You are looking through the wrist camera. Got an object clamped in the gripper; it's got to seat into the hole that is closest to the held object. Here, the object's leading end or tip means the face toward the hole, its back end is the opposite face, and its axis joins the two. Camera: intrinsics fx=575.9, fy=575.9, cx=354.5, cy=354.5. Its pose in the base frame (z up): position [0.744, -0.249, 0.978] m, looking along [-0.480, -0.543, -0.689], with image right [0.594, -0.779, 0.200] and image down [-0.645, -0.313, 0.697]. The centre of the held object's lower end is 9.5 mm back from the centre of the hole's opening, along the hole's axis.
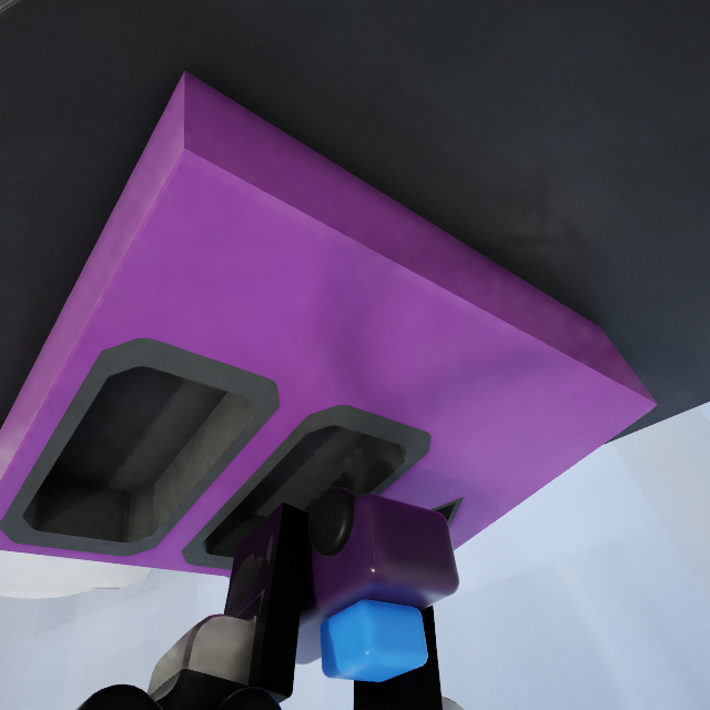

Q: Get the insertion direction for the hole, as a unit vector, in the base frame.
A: [0.00, 0.00, -1.00]
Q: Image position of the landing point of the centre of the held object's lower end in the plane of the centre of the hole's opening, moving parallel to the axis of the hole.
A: [323, 499]
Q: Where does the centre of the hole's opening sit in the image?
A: [300, 503]
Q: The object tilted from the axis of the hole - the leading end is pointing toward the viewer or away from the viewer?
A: toward
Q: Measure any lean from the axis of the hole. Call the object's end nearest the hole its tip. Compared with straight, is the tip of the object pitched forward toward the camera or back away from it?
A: The tip is pitched forward toward the camera.
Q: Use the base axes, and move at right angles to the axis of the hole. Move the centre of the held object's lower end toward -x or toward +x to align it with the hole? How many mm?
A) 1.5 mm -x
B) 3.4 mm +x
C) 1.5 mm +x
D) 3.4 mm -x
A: D
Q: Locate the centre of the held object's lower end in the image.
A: [329, 533]
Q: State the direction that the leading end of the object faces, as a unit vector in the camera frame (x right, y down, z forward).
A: [-0.09, -0.75, 0.65]
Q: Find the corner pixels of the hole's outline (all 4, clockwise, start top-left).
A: [319, 419], [418, 450], [287, 565], [193, 552]
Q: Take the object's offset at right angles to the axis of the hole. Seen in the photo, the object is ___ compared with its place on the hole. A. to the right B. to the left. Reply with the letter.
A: A
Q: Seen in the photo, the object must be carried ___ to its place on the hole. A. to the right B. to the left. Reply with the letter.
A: B
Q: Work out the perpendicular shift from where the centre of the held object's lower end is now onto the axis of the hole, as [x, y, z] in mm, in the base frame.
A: [-3.4, 4.6, 0.0]
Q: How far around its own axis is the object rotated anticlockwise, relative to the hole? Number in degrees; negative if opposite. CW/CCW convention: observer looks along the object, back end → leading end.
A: +1
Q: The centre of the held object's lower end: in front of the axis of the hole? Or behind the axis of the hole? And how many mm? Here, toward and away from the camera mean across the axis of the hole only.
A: 0.3 mm behind
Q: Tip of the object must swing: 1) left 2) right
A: 1
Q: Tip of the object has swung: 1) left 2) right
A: 2
